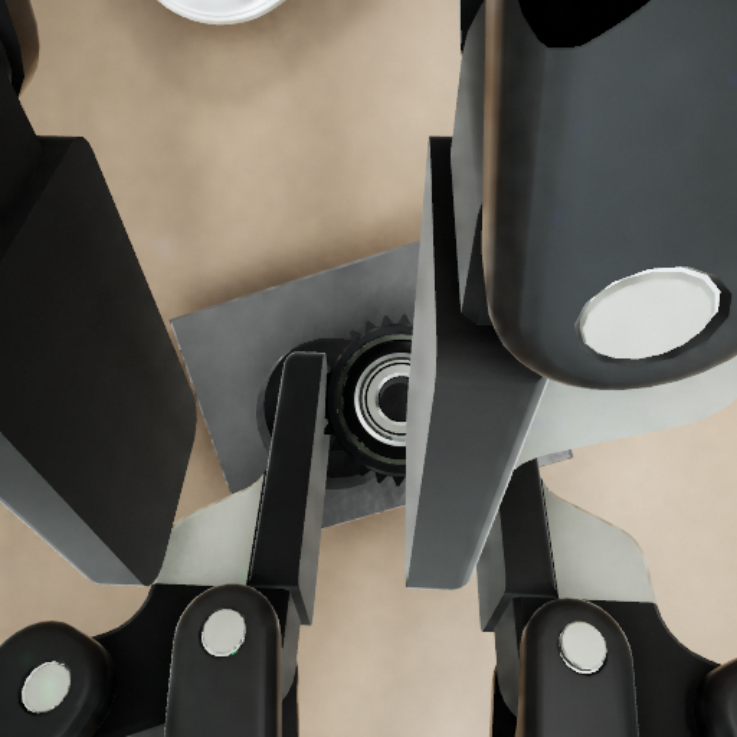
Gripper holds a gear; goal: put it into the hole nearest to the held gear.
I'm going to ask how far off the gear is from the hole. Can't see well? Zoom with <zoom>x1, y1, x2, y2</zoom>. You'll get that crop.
<zoom>120, 180, 550, 610</zoom>
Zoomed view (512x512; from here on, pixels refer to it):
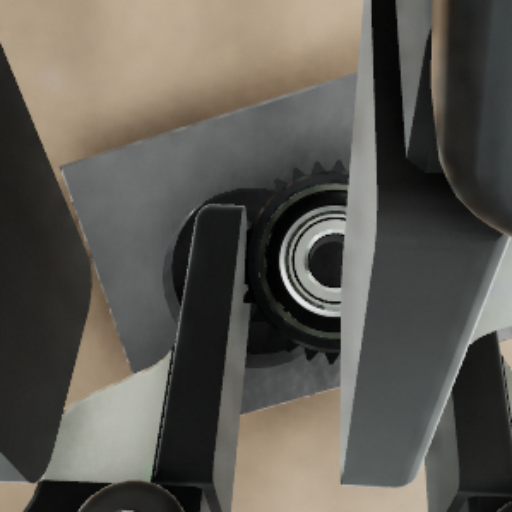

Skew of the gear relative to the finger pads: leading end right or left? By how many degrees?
0 degrees

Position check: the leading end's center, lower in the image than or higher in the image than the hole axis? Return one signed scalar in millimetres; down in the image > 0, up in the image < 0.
-3.3

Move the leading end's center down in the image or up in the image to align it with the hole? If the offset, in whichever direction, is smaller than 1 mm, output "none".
Down

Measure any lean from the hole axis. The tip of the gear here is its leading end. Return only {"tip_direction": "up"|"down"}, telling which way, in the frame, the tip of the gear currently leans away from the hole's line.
{"tip_direction": "down"}

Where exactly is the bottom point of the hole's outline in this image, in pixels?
(254, 368)

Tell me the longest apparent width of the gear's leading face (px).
184

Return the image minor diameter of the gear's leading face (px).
181

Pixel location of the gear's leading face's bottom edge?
(333, 358)

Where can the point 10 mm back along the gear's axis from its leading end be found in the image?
(335, 261)

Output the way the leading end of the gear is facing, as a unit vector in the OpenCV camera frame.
[0.03, 0.12, 0.99]

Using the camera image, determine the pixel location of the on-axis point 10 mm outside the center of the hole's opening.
(248, 293)

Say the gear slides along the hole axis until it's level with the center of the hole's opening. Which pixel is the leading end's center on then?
(332, 259)
